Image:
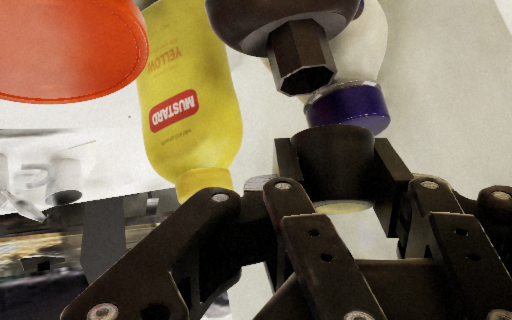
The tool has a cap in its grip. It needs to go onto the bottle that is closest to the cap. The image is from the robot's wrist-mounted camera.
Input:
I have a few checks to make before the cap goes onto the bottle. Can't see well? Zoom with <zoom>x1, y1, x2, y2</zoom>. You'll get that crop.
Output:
<zoom>150, 0, 450, 300</zoom>
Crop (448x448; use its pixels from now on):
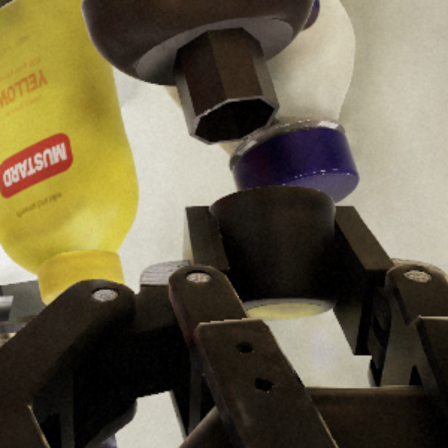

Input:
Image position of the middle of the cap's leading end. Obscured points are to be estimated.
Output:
(270, 209)

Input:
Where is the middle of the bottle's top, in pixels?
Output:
(234, 121)

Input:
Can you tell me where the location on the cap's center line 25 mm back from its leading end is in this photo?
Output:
(276, 305)

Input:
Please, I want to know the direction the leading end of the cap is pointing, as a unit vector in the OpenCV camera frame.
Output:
[-0.01, -0.95, 0.31]

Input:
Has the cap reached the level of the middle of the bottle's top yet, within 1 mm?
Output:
no

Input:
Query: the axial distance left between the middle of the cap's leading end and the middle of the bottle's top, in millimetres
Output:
30.9 mm

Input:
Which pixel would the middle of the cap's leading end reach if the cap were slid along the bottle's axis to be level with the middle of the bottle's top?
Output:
(239, 105)

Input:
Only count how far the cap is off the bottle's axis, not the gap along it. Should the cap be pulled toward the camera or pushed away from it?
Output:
pushed

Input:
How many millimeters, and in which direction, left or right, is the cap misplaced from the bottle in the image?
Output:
2.6 mm, right

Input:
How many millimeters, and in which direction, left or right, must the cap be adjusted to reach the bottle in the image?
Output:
2.6 mm, left

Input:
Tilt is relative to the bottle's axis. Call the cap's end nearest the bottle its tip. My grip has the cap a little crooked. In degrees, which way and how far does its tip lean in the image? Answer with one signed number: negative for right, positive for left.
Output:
-12°

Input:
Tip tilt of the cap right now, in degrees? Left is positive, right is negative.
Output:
-12°

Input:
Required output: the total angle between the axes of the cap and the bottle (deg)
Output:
12°
